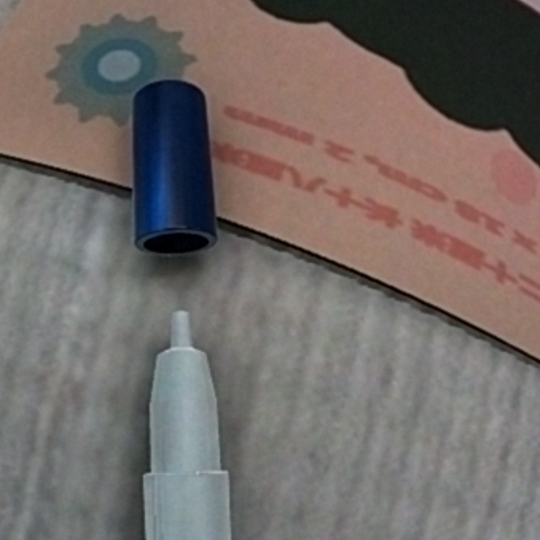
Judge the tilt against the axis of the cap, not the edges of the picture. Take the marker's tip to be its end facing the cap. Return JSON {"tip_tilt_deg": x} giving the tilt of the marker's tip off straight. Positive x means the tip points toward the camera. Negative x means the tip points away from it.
{"tip_tilt_deg": -4.5}
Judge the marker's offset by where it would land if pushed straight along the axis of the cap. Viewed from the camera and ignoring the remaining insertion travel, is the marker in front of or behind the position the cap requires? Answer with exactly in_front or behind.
in_front
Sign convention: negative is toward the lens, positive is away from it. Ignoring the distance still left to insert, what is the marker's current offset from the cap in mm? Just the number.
-2
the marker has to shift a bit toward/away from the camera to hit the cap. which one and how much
away, 2 mm
